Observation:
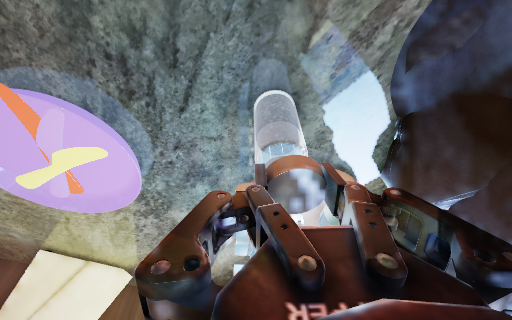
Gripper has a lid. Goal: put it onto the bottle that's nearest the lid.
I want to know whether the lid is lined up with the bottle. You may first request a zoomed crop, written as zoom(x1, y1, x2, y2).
zoom(220, 120, 340, 240)
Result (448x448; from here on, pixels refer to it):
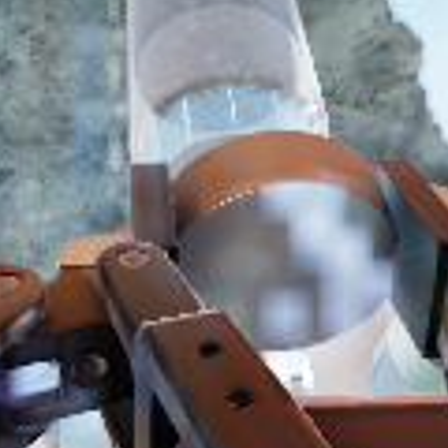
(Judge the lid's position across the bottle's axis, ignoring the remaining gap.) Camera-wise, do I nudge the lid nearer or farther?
farther
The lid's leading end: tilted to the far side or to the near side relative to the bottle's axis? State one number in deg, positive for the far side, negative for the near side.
7
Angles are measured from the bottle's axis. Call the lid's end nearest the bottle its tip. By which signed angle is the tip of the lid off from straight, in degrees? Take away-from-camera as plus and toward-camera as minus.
+7°
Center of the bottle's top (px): (235, 193)
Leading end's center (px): (269, 217)
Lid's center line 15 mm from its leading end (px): (282, 274)
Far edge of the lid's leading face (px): (280, 292)
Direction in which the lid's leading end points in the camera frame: [-0.02, -0.61, 0.79]
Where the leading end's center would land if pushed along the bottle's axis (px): (263, 182)
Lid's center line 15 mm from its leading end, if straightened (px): (280, 280)
